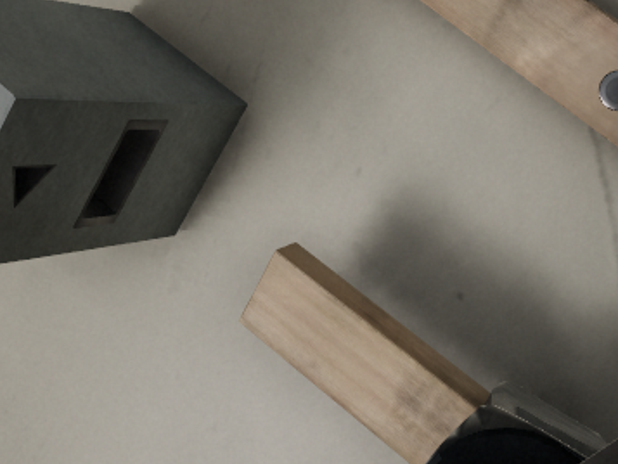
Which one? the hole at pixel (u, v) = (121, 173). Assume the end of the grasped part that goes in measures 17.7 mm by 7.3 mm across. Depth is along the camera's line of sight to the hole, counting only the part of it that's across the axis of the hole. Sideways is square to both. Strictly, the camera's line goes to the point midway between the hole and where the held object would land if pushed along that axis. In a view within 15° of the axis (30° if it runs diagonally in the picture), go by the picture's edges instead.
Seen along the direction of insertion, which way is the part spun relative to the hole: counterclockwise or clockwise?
It's spun counterclockwise.

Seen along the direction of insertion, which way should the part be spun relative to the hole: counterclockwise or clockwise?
It should be spun clockwise.

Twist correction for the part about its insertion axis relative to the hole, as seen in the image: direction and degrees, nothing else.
clockwise 7°

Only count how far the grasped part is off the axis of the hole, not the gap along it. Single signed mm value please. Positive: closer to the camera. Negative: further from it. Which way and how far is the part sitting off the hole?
-10

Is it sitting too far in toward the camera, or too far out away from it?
Too far out away from it

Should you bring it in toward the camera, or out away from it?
In toward the camera
